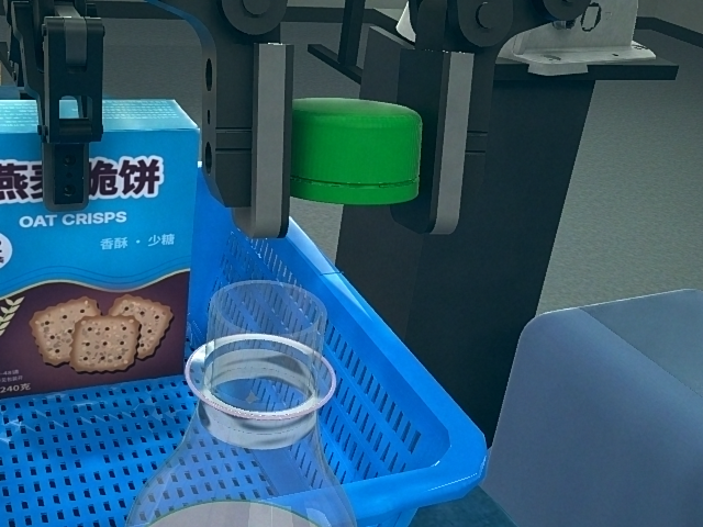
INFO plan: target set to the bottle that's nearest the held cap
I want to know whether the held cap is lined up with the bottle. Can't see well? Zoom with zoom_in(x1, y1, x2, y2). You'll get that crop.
zoom_in(120, 40, 490, 410)
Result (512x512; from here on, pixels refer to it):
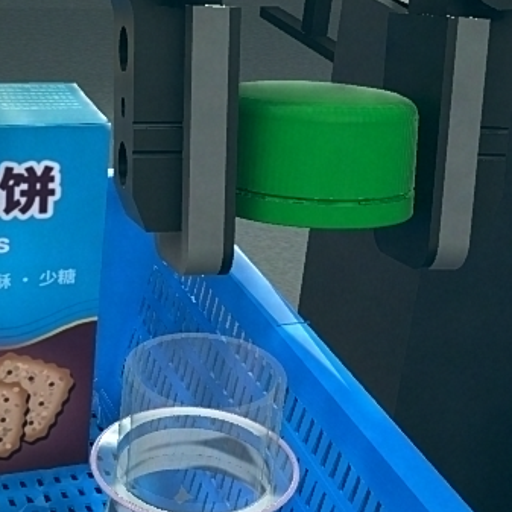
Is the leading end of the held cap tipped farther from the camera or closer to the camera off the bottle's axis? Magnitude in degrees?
10 degrees closer
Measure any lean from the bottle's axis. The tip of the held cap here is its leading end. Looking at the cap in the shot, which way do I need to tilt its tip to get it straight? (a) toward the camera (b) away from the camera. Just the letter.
b
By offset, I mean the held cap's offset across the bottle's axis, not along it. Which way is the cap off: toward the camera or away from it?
Away from the camera, 8.0 mm.
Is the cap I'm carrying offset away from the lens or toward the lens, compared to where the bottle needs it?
It's offset away from the lens.
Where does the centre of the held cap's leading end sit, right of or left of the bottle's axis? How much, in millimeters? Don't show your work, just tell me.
12.5 mm right
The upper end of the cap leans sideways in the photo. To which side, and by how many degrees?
Left, 4°
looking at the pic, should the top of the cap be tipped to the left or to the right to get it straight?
right
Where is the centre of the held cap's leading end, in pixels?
(310, 206)
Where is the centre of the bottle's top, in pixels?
(206, 371)
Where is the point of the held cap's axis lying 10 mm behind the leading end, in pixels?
(315, 140)
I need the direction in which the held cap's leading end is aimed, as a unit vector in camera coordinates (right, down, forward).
[-0.07, 0.96, 0.27]
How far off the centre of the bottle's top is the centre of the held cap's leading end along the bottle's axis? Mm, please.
25.8 mm
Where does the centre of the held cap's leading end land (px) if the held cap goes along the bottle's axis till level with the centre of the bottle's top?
(289, 356)
